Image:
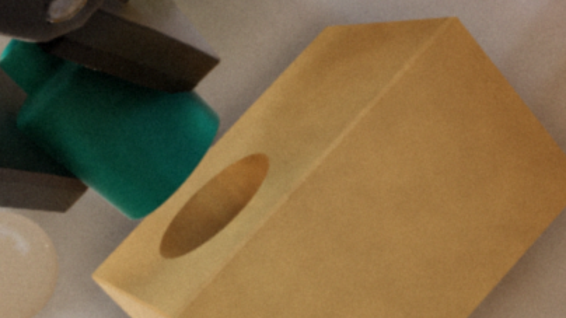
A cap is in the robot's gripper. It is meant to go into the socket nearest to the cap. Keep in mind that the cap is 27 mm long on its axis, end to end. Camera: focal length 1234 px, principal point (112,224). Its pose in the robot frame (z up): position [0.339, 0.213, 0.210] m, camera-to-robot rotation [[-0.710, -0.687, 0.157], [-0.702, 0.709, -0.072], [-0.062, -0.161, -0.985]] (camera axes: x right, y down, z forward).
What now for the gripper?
Swing the cap's back end 5 degrees right, pivoting on its leading end. Move the cap 6.0 mm away from the camera. Then slide it straight in.
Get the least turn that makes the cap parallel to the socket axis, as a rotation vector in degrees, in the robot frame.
[2, -2, -5]
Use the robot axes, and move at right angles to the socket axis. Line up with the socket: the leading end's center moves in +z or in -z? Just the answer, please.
-z
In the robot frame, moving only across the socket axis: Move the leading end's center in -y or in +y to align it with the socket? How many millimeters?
-y, 1.2 mm
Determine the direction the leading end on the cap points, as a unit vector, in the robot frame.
[-0.91, -0.09, -0.41]
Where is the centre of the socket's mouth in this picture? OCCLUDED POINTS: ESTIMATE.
(213,205)
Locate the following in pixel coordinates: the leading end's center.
(176,168)
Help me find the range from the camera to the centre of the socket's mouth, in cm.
17.4 cm
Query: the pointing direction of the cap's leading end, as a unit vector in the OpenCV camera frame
[0.73, 0.62, 0.27]
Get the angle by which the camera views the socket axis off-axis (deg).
70 degrees
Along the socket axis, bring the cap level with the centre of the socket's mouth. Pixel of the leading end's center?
(222,217)
